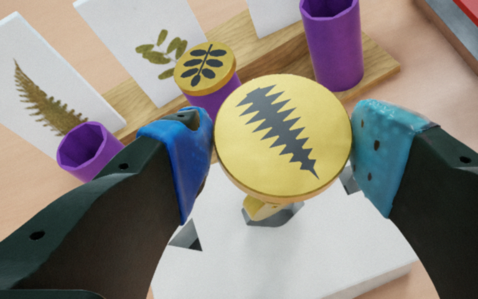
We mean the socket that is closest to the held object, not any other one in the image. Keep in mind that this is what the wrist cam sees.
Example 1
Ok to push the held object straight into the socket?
Yes. It's lined up and straight, so slide it straight in.
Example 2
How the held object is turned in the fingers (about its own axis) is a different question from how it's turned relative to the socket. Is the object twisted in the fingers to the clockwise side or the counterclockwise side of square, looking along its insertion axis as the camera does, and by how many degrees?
the counterclockwise side, 31 degrees
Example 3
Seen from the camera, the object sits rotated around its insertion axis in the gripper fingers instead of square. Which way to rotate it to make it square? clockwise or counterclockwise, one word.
clockwise
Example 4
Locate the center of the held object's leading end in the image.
[273, 204]
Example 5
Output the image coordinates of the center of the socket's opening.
[273, 207]
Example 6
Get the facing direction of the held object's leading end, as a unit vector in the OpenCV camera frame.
[0.05, 0.42, 0.91]
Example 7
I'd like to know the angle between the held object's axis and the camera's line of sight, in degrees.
17 degrees
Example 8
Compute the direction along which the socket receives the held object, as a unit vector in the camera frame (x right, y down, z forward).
[0.03, 0.42, 0.91]
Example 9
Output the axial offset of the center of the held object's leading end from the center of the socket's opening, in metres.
0.0041 m
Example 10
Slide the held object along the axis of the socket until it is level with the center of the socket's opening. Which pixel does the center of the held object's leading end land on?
[273, 207]
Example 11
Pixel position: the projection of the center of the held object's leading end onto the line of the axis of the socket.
[273, 204]
